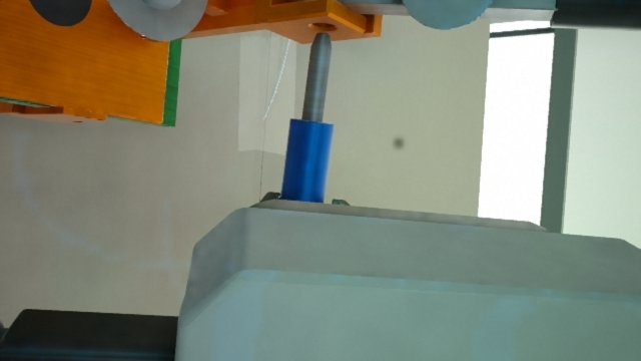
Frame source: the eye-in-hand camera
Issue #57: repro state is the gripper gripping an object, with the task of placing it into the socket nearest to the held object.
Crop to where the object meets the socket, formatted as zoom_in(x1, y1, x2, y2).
zoom_in(230, 0, 390, 160)
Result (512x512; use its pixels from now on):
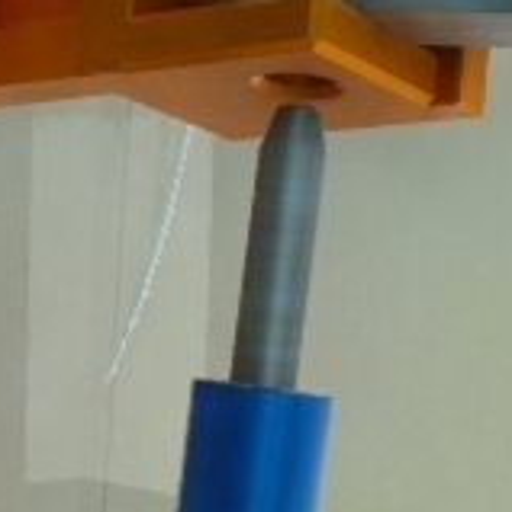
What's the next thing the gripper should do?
Tilt the object's tail end 2° right and 7° towards the camera, pivoting on its leading end. Then guide it straight in.
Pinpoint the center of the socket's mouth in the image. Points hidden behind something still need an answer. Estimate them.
(298, 85)
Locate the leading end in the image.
(299, 106)
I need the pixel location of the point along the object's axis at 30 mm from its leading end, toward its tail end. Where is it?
(254, 449)
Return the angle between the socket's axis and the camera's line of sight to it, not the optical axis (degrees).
76°
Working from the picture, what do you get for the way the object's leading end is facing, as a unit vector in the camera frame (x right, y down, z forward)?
[0.13, -0.98, -0.12]
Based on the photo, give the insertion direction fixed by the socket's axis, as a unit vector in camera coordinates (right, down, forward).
[0.09, -1.00, 0.00]
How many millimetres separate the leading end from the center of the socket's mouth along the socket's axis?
1.8 mm
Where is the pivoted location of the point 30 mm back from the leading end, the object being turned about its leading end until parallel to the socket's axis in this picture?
(268, 451)
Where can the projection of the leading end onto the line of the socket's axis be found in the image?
(296, 105)
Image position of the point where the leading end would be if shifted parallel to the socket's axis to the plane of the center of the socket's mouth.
(301, 86)
